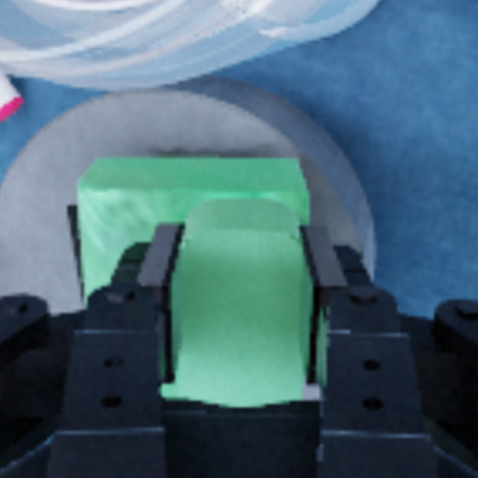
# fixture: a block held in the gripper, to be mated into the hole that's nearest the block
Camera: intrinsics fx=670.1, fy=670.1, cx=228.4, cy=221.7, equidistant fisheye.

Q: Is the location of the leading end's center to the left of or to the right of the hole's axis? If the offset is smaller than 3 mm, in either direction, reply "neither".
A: Right
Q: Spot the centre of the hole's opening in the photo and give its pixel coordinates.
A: (160, 295)
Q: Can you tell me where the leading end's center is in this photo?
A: (197, 259)
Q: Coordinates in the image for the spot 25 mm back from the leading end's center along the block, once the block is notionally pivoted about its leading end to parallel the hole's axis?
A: (171, 290)
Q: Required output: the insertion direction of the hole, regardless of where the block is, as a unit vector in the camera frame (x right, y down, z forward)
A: [0.24, -0.30, 0.92]
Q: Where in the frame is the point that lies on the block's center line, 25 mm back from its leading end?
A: (191, 292)
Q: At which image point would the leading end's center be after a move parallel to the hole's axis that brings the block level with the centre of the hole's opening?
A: (208, 246)
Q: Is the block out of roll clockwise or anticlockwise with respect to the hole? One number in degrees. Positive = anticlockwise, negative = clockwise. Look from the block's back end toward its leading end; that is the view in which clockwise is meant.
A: -5.5
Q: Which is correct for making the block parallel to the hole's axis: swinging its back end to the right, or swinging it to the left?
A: Left
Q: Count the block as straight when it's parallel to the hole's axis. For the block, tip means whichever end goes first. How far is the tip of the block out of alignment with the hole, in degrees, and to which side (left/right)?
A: 12.8 degrees, left
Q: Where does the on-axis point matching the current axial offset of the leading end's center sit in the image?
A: (148, 310)
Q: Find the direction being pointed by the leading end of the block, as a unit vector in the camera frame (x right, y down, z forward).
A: [0.02, -0.31, 0.95]
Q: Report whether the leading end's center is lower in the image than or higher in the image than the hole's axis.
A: Higher
